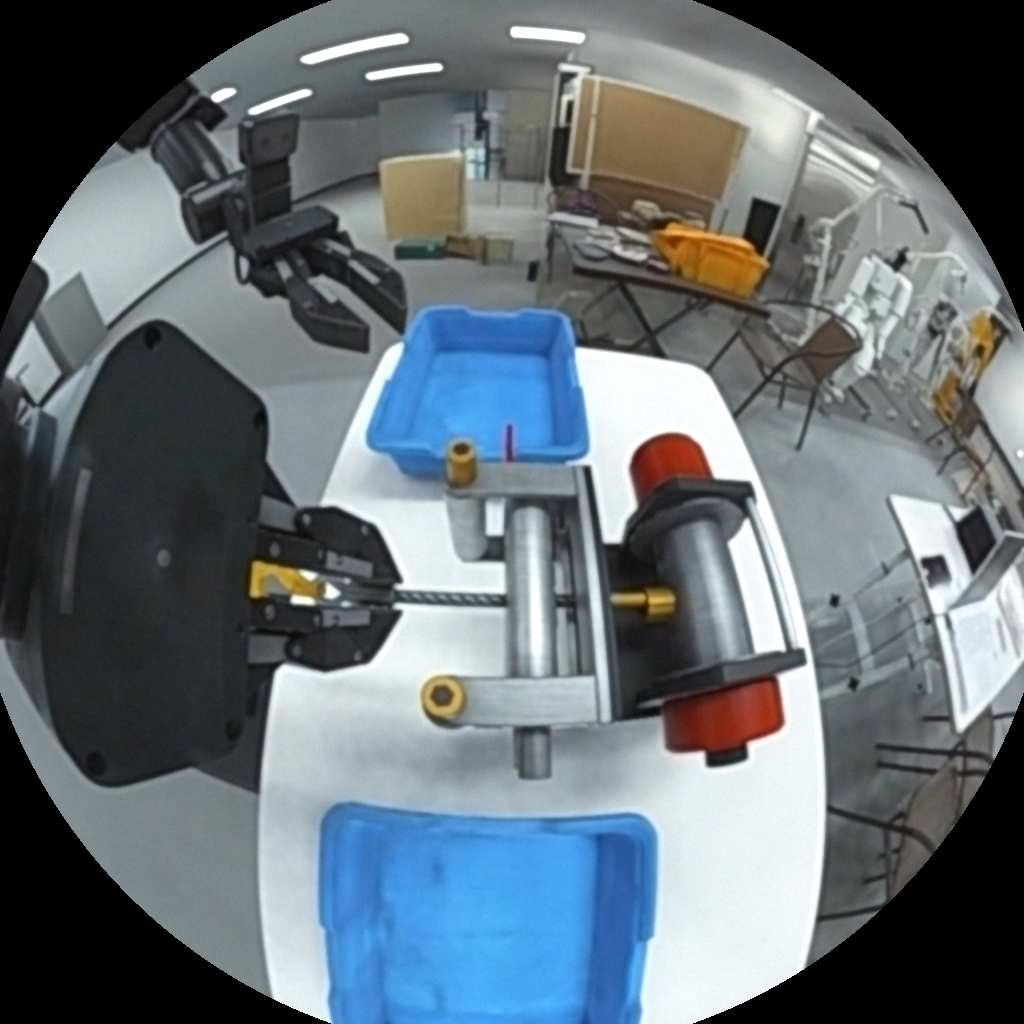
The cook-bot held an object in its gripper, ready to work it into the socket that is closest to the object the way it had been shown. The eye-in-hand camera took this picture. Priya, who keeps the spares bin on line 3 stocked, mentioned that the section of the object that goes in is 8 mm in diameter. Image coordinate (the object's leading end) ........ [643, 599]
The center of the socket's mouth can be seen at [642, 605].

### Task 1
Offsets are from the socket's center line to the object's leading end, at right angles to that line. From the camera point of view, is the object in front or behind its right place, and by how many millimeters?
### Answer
In front, 4.3 mm

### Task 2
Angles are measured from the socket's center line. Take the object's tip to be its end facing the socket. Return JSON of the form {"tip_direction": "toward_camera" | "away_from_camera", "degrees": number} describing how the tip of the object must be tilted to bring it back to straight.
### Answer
{"tip_direction": "toward_camera", "degrees": 3}

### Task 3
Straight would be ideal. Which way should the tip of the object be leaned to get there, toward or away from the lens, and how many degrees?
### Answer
Toward the lens, 3°

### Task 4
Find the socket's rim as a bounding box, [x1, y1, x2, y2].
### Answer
[639, 597, 645, 613]

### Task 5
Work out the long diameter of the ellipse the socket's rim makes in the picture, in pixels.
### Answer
16

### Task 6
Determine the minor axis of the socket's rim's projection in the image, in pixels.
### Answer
6

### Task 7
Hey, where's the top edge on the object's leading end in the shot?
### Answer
[643, 592]

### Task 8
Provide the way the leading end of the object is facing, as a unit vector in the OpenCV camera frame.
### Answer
[1.00, 0.04, 0.09]

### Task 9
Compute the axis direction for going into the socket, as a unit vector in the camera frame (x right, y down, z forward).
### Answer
[1.00, 0.02, 0.03]

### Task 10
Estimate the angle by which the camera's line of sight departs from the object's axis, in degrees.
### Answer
65

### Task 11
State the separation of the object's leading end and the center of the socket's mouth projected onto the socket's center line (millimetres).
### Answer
1.0

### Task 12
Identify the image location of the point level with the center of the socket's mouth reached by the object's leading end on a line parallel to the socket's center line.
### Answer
[645, 599]
